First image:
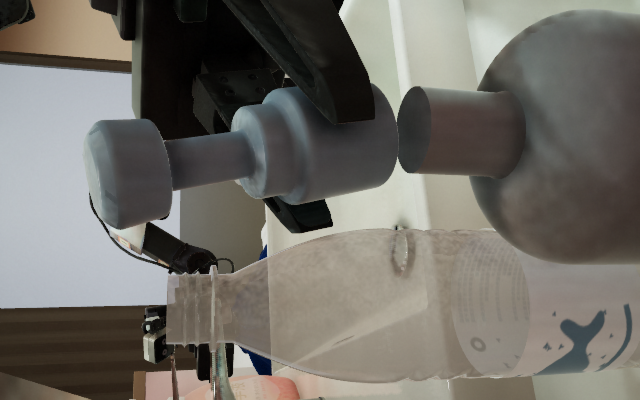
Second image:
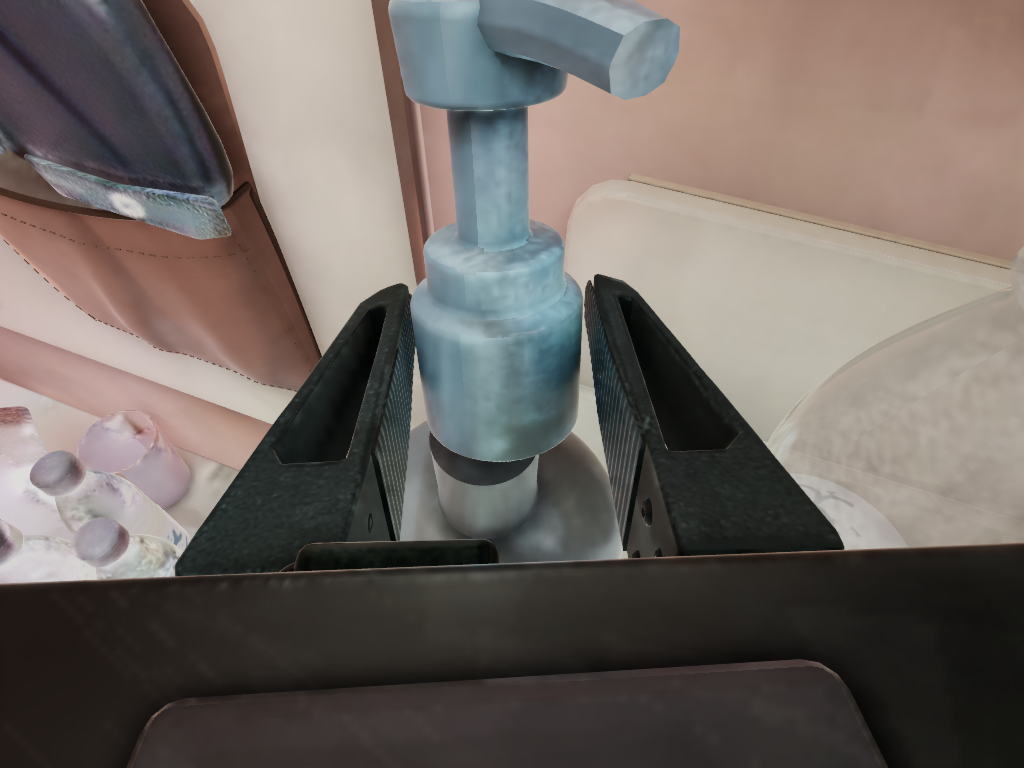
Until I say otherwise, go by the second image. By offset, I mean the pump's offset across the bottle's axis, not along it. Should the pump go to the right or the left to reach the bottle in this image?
The left
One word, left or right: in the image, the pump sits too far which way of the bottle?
right
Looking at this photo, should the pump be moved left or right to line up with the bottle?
It should be moved left.
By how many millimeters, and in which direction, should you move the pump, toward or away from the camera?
2 mm away from the camera
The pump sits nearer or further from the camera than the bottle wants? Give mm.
Nearer, 2 mm.
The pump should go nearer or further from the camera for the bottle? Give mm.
Further, 2 mm.
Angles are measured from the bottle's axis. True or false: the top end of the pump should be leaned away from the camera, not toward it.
False
